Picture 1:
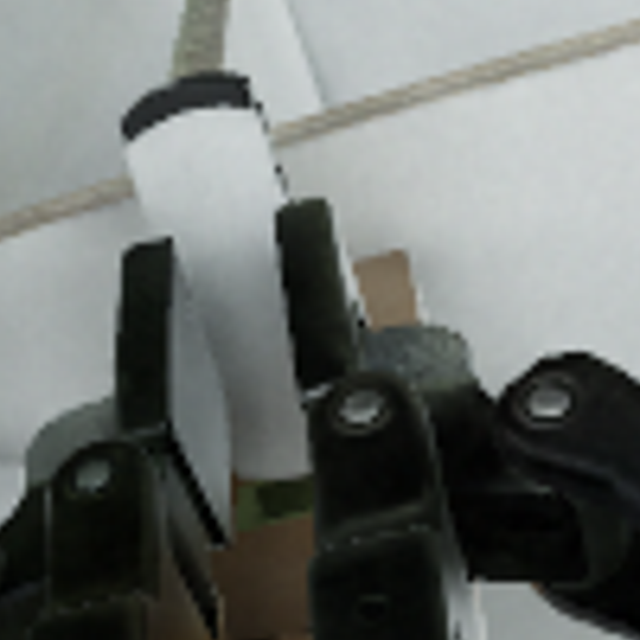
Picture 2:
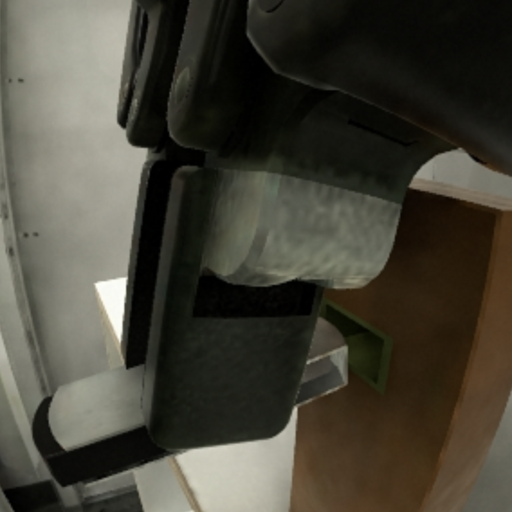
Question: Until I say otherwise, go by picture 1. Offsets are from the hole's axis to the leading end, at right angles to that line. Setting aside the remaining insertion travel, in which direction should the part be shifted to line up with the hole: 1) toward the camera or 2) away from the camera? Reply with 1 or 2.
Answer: 2

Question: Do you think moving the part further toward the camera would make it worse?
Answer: Yes

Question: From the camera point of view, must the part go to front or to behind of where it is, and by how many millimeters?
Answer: To behind, 2 mm

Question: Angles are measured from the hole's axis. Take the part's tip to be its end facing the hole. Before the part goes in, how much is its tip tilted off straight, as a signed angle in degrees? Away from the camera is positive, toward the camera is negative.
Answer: -6.9°
